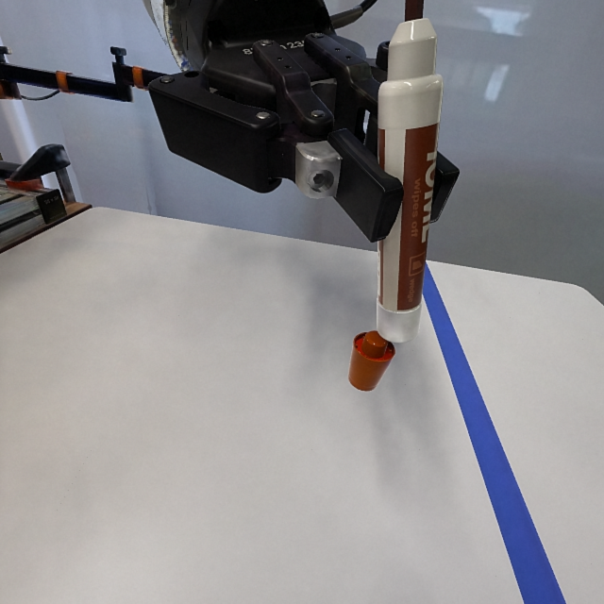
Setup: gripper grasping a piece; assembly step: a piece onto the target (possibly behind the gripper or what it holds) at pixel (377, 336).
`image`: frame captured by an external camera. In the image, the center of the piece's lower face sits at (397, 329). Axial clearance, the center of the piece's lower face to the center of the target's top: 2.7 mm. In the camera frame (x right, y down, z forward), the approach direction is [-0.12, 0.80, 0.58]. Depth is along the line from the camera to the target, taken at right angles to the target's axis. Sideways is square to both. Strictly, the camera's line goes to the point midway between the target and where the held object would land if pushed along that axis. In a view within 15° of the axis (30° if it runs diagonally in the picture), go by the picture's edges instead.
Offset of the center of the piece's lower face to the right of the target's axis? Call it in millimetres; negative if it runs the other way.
+7
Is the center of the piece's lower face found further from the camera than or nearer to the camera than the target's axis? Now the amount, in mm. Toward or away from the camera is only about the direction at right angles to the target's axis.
7 mm further
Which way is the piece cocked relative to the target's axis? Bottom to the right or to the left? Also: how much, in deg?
13 degrees right
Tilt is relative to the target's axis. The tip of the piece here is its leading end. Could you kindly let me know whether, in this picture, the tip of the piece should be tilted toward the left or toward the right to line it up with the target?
The tip should be tilted toward the left.
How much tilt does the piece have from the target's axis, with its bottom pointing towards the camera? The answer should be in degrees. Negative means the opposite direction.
-7
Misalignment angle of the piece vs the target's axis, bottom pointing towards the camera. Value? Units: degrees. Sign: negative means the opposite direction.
-7
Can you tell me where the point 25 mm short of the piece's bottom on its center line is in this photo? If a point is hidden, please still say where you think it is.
(400, 282)
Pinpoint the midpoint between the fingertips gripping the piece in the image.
(414, 209)
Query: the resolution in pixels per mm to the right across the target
2.4
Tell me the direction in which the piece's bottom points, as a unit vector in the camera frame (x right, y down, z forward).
[0.14, 0.80, 0.59]
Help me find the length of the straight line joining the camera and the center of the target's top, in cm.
14.5 cm
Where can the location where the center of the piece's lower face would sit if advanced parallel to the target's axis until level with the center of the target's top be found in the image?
(395, 333)
